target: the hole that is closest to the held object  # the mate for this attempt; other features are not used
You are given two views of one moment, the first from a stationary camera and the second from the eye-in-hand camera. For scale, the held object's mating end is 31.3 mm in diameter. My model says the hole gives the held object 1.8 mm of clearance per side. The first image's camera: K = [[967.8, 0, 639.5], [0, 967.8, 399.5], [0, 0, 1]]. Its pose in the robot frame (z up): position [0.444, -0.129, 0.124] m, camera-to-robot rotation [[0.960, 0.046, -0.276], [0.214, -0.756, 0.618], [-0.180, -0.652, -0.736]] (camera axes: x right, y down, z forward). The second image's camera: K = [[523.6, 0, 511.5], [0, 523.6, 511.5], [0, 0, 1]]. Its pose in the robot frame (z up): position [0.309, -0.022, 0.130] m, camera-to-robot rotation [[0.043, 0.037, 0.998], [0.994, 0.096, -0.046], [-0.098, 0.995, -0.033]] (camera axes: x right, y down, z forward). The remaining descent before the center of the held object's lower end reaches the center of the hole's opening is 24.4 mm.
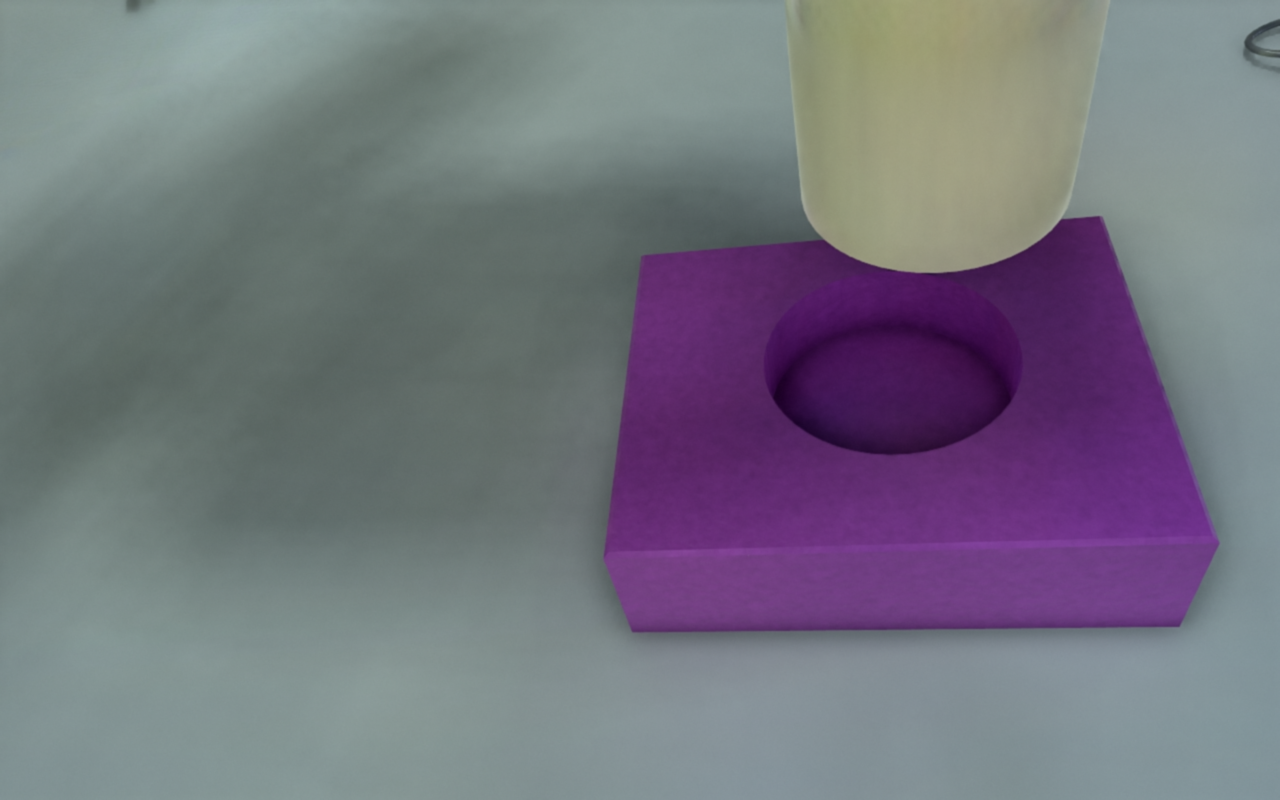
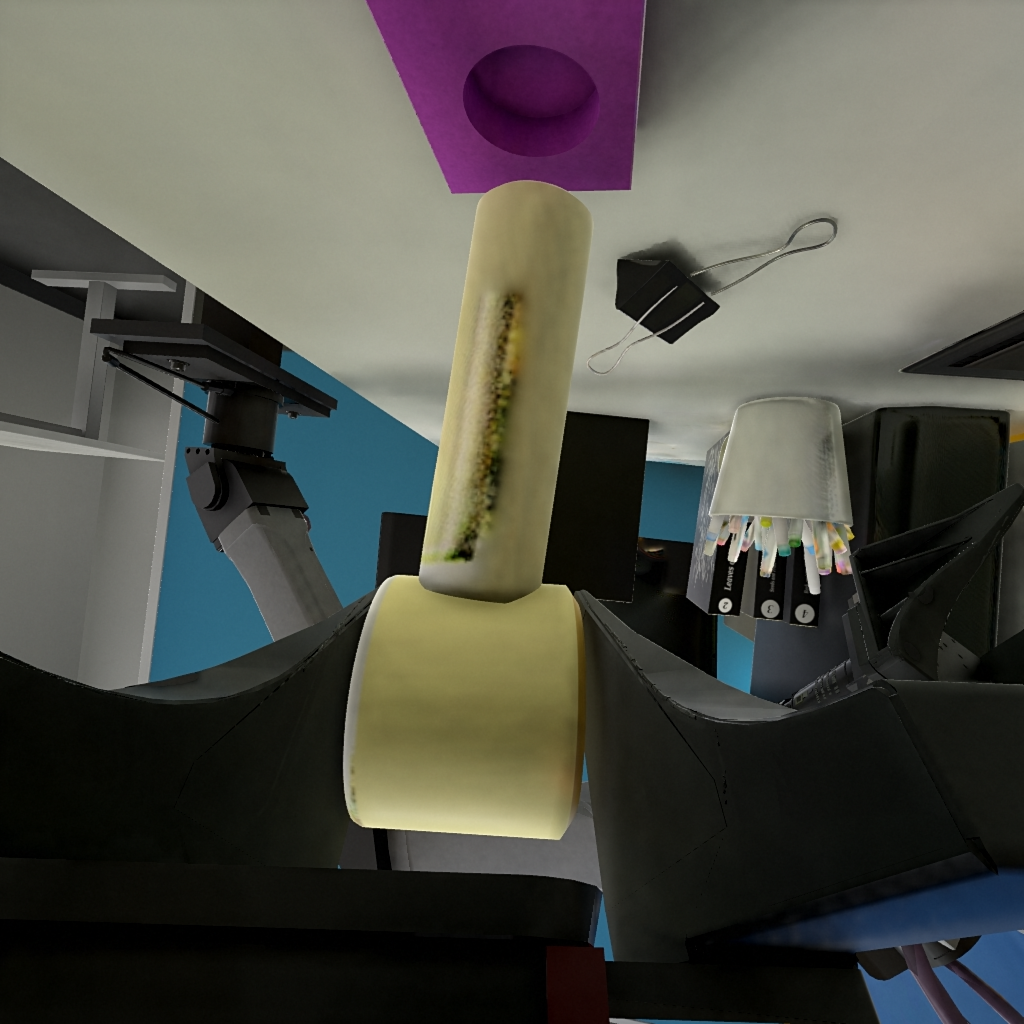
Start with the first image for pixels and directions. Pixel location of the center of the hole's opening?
(888, 355)
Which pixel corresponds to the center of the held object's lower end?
(931, 201)
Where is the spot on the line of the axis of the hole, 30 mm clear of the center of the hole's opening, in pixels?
(891, 179)
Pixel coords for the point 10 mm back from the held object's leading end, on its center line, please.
(935, 131)
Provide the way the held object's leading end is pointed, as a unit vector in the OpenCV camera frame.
[0.18, 0.65, 0.74]
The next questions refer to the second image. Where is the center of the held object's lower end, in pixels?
(533, 212)
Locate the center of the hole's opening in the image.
(530, 108)
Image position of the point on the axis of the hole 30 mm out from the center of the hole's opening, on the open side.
(519, 222)
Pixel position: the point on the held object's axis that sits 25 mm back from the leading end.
(523, 306)
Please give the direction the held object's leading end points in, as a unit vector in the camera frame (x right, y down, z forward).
[0.10, -0.99, 0.03]
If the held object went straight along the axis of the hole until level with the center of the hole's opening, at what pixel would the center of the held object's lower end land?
(542, 122)
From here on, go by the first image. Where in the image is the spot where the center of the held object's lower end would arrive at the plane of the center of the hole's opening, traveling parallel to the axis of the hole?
(924, 341)
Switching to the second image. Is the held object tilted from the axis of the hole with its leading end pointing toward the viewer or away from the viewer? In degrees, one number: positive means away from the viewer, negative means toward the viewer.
0
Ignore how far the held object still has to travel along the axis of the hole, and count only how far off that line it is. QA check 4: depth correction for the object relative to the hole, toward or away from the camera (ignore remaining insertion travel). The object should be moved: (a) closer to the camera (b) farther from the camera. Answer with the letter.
a
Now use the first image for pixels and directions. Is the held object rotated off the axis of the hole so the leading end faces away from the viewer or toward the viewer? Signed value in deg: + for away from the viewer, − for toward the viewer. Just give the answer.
0
